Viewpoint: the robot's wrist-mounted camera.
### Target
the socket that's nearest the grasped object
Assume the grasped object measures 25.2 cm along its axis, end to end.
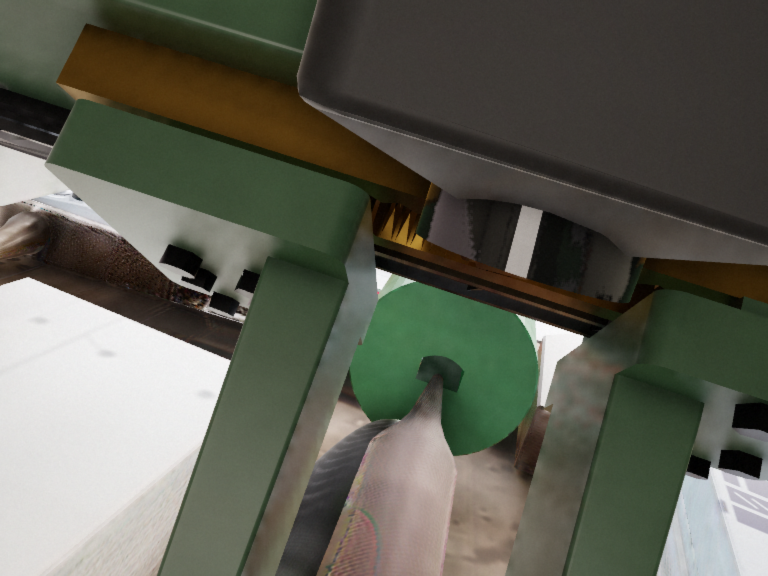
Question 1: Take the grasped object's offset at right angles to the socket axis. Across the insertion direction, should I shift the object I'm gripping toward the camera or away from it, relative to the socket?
I should shift it toward the camera.
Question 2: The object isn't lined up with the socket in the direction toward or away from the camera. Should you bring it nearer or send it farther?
Nearer
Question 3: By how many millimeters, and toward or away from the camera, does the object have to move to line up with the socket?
2 mm toward the camera.
